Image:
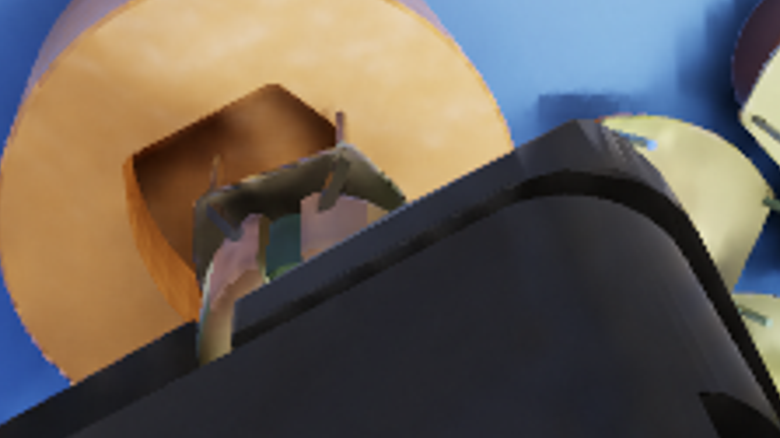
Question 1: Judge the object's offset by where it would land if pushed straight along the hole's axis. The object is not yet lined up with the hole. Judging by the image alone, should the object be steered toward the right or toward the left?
Toward the left

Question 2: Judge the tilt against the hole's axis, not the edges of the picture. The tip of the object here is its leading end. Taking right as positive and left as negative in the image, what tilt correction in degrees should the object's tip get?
-6°

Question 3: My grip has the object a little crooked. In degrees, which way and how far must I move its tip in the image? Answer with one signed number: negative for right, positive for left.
6°

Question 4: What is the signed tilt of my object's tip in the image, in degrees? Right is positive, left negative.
6°
